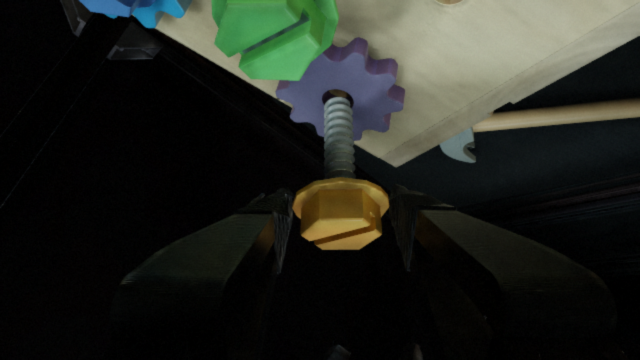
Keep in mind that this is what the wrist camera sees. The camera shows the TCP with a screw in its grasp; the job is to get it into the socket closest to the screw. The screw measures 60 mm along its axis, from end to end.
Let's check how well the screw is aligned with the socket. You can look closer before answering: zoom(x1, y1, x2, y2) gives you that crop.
zoom(260, 60, 400, 200)
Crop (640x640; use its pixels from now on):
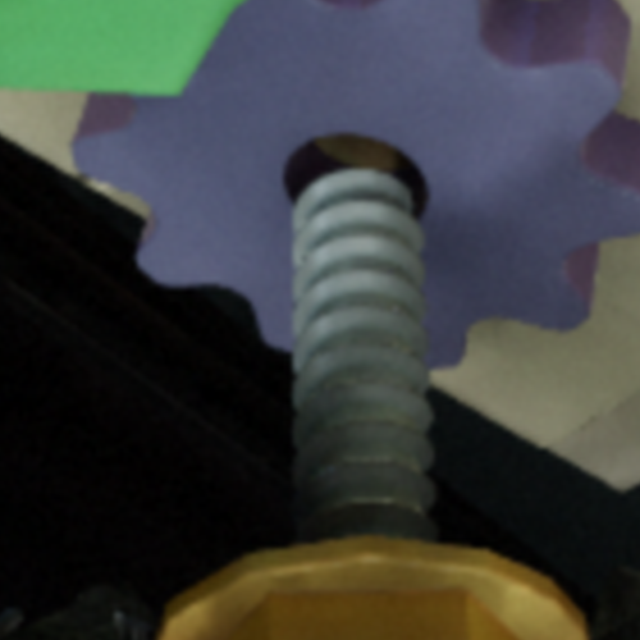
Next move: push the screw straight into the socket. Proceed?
Not yet. Swing the screw's tail end 10° left and 3° away from the camera, pivoting on its leading end. Then guide it straight in.
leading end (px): (353, 206)
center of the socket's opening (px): (355, 188)
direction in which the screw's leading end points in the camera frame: [0.01, -0.84, 0.55]
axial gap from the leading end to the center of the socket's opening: 1.8 mm
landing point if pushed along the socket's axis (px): (357, 192)
